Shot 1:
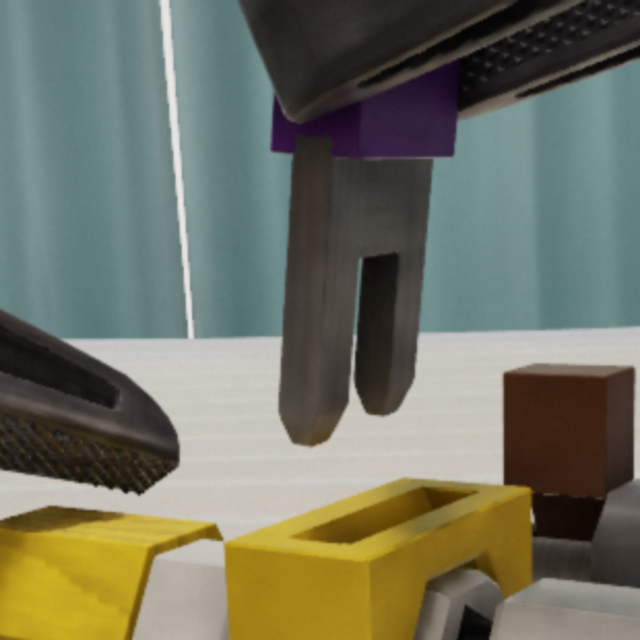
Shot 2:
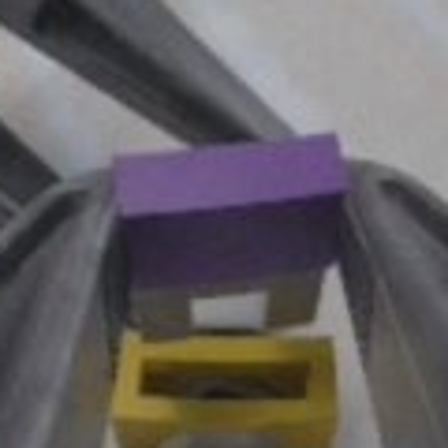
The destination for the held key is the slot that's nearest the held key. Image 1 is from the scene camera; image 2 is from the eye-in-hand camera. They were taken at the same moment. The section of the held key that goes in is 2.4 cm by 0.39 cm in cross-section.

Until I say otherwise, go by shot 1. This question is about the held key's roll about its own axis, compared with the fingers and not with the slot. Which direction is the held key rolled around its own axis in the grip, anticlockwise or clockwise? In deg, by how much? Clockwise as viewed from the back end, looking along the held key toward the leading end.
Anticlockwise, 6.3 degrees

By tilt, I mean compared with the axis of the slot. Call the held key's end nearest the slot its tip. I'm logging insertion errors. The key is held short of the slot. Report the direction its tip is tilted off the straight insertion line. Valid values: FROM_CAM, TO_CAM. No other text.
FROM_CAM

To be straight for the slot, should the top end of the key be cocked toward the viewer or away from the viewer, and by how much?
Away from the viewer, 2.8°

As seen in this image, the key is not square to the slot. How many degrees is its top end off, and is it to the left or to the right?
6.1 degrees, to the right

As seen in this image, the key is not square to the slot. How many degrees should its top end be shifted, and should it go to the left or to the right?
6.1 degrees, to the left

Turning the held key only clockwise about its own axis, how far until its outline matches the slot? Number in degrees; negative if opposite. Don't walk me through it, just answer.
+8.8

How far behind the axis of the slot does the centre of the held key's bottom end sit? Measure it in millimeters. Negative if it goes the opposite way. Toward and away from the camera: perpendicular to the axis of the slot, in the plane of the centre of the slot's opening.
+2.3

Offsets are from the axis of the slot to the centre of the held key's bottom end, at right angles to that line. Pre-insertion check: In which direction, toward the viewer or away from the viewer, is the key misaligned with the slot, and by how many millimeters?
Away from the viewer, 2.3 mm
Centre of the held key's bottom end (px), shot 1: (348, 427)
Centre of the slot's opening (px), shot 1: (389, 513)
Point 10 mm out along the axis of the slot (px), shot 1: (386, 407)
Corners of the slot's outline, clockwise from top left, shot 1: (288, 537), (424, 486), (480, 490), (349, 544)
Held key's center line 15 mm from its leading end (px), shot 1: (360, 265)
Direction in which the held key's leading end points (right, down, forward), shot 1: [-0.06, 0.95, 0.31]
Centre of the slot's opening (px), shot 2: (225, 380)
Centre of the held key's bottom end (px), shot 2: (226, 331)
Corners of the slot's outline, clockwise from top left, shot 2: (141, 359), (311, 361), (312, 397), (137, 395)
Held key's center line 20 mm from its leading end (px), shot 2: (228, 270)
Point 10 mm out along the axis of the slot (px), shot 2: (225, 349)
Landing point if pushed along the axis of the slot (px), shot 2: (227, 355)
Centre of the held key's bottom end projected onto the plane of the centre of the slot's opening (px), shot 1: (351, 509)
